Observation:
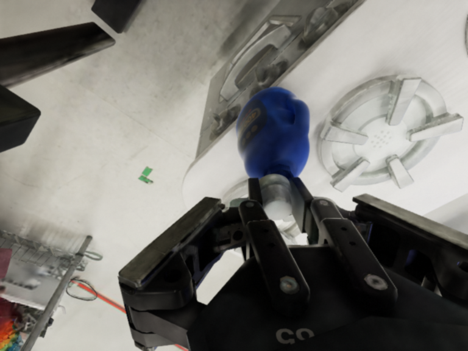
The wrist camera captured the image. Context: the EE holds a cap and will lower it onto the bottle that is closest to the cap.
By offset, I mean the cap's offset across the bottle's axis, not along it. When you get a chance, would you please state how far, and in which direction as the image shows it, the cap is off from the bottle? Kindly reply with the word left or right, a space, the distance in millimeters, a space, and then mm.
left 6.9 mm

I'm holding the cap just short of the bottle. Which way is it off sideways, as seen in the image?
Left.

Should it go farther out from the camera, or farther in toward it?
Farther in toward the camera, 2.1 mm.

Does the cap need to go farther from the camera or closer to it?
Closer to the camera, by 2.1 mm.
